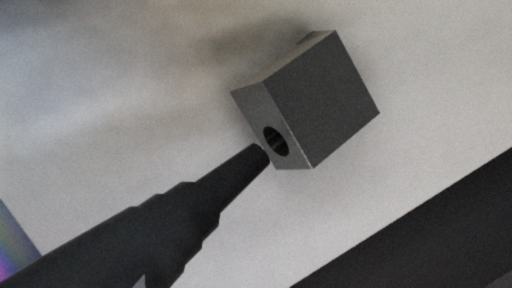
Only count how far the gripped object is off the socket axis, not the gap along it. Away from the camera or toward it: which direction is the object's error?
Toward the camera.
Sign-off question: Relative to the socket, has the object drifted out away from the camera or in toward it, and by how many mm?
In toward the camera, 1.8 mm
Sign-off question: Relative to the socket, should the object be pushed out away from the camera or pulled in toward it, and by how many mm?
Out away from the camera, 1.8 mm
